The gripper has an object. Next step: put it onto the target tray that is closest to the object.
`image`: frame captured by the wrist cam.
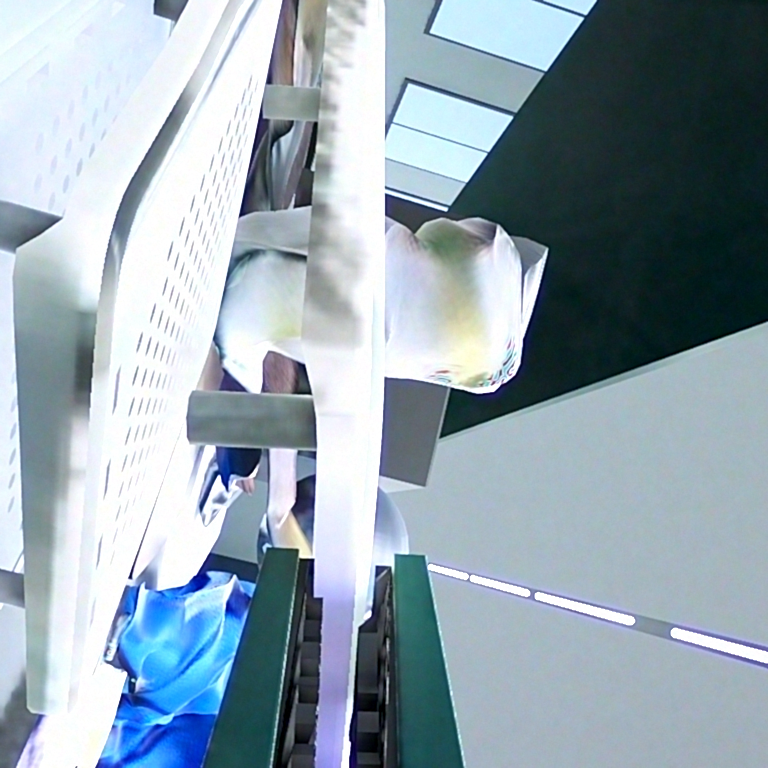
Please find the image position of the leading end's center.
(247, 410)
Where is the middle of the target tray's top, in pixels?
(190, 306)
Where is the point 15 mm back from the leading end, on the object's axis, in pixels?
(328, 414)
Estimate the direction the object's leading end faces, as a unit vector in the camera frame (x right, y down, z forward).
[-1.00, -0.05, -0.05]
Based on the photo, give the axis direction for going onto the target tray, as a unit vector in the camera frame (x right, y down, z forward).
[-0.96, -0.26, -0.13]
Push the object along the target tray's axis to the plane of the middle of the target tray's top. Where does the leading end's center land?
(162, 388)
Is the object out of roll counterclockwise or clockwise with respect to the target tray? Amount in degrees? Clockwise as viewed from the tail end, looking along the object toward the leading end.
0.4 degrees clockwise
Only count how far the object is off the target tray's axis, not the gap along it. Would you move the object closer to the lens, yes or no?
No
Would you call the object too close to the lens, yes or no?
Yes
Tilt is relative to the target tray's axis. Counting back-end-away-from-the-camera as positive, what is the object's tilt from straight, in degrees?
-5.2 degrees
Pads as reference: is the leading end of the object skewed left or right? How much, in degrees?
89.1 degrees left
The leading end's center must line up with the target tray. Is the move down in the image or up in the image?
up
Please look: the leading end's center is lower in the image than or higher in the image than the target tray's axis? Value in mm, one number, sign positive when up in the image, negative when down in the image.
-16.1
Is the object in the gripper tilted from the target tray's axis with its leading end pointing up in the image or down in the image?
down
